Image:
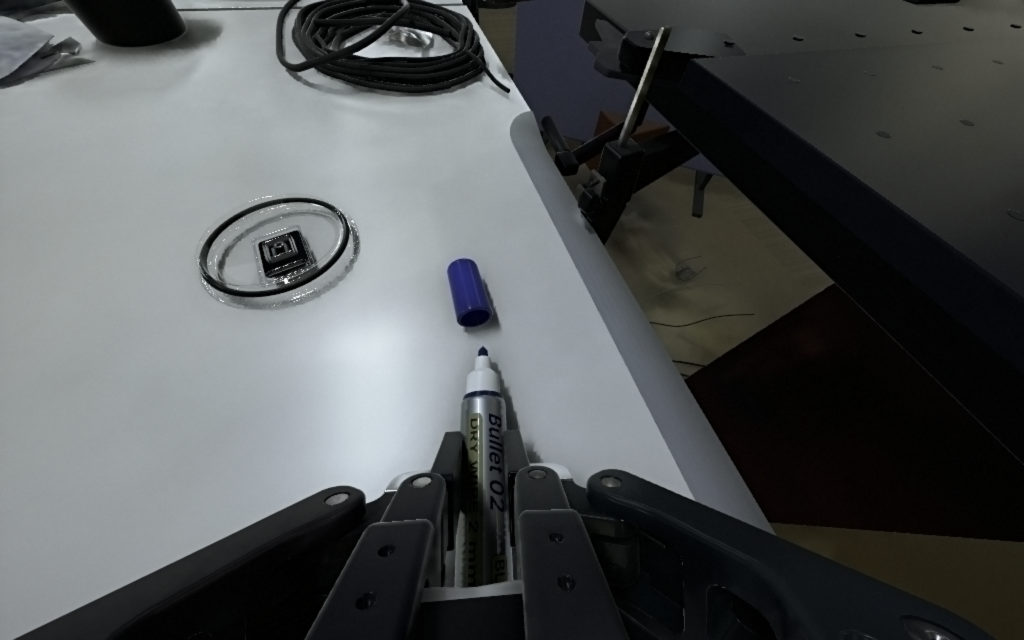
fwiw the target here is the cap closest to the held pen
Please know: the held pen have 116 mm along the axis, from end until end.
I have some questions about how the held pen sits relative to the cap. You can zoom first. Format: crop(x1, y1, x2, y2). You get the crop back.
crop(420, 290, 570, 440)
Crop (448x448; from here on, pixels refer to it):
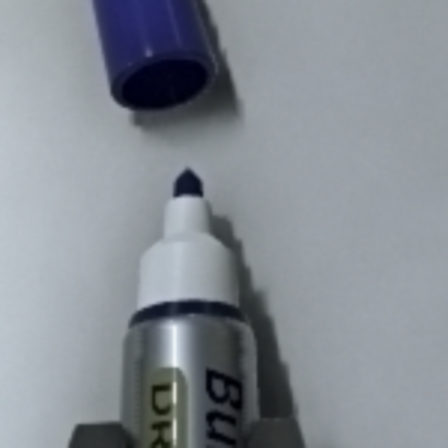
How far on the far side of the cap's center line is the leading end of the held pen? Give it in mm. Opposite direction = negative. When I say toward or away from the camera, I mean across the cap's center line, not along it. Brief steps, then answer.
Leading end at [188, 165], cap at [165, 84]
Gap along the axis ≈ 18.2 mm
Pushed straight in, it lands at [163, 72]
Its miss has a component of 11.8 px to the near side
Scale that way ≈ 3.05 px/mm
Offset = 11.8 / 3.05 = 3.9 mm
So: -3.9
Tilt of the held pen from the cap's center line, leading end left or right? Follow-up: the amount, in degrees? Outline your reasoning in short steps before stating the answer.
Leading end at [188, 165]
30 mm back along its center line: [188, 352]
If it were straight, that would be at [236, 346]
The difference has a component of 47.3 px left
At about 7.03 px/mm, that's 47.3 / 7.03 = 6.7 mm
Its tail end leans asin(6.7 / 30) = 13° that way, so its leading end points right
So: 13° right
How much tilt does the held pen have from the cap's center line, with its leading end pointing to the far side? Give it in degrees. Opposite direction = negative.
2
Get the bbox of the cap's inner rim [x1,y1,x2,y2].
[121, 58, 207, 108]
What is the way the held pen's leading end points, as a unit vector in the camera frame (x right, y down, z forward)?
[-0.06, -0.85, 0.53]
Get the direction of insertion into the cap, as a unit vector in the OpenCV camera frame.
[-0.28, -0.83, 0.48]
